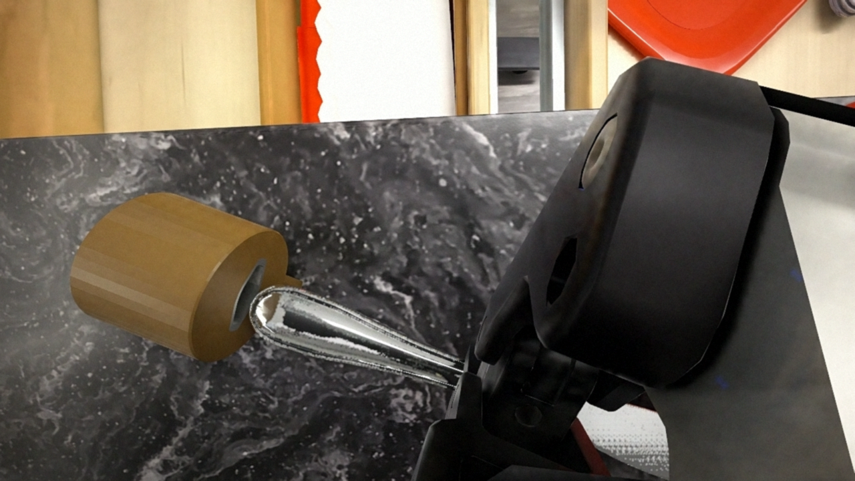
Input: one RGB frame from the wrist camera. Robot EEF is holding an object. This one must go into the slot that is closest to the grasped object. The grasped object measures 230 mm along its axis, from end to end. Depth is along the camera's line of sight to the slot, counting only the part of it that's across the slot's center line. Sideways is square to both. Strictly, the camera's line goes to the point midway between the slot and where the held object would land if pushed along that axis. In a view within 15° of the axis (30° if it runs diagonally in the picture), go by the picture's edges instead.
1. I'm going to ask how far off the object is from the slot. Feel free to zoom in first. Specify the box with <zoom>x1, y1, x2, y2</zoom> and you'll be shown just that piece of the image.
<zoom>200, 170, 500, 470</zoom>
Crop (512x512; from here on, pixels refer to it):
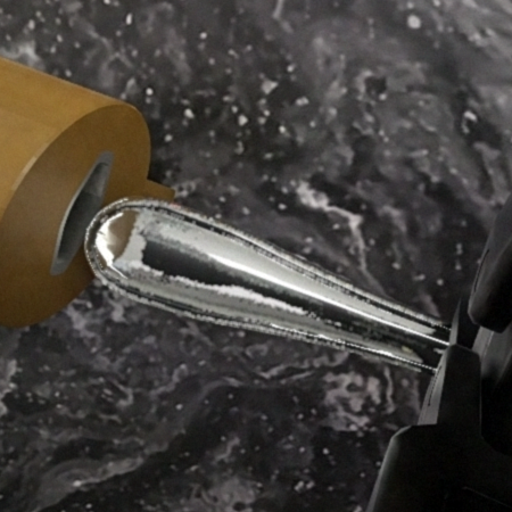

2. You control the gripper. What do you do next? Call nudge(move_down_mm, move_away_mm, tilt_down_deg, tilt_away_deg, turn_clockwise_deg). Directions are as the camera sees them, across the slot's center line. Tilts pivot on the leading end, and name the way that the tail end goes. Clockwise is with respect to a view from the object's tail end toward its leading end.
nudge(-2.4, -1.9, 2, -3, 0)
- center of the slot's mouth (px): (83, 212)
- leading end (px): (89, 228)
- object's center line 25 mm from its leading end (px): (206, 267)
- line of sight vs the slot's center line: 63 degrees
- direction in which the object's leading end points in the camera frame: [-0.95, -0.32, 0.00]
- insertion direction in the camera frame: [-0.94, -0.34, 0.07]
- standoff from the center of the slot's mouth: 1.8 mm
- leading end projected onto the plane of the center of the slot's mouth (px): (81, 224)
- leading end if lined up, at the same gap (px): (91, 215)
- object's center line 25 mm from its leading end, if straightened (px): (203, 271)
